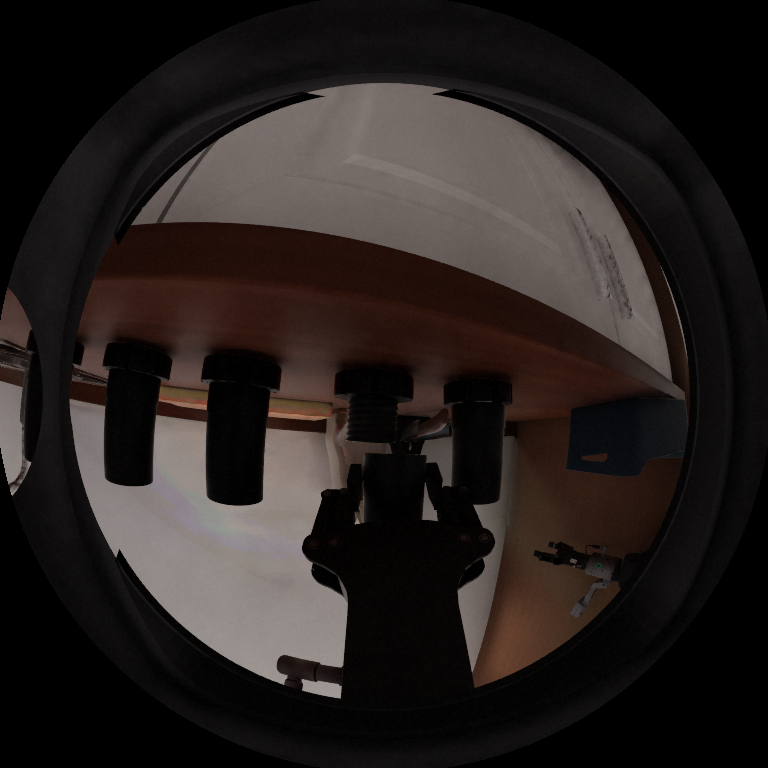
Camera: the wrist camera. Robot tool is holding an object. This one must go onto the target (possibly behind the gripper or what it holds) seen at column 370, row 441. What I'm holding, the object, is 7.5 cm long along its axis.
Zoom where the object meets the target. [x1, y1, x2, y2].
[320, 390, 500, 570]
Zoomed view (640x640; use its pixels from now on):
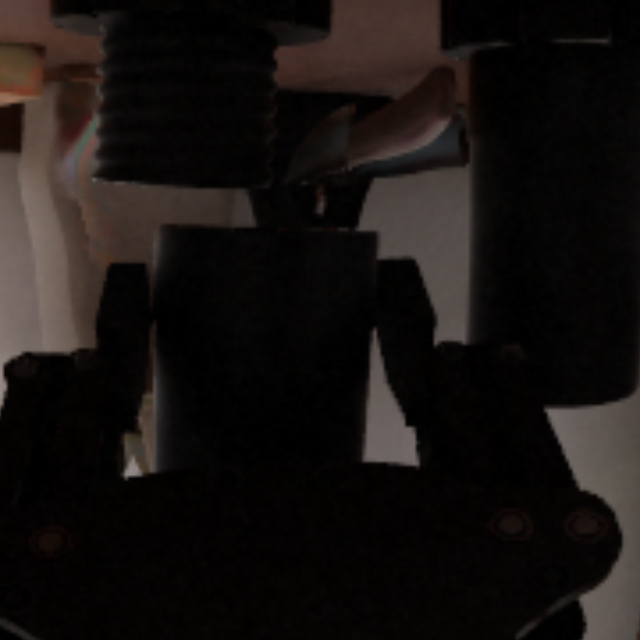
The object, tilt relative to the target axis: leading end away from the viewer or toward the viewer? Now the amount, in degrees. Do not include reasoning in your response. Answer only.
Away, 4 degrees
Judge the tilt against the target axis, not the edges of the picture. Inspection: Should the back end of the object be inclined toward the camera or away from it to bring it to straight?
The back end should be inclined 4° away from the camera.
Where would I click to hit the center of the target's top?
(181, 183)
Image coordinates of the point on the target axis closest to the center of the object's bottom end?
(179, 224)
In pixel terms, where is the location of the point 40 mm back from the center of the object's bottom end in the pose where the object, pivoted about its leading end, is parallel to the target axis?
(258, 425)
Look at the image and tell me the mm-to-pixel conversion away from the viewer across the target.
0.3
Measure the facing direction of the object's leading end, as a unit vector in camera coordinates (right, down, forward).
[0.04, -0.97, 0.25]
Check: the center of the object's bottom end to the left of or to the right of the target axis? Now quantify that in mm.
Right, 17.1 mm
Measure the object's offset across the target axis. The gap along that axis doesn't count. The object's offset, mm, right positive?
17.1 mm
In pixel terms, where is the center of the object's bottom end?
(267, 228)
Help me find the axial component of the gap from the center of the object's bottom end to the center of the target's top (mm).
8.0 mm
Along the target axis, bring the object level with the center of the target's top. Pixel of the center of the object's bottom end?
(269, 187)
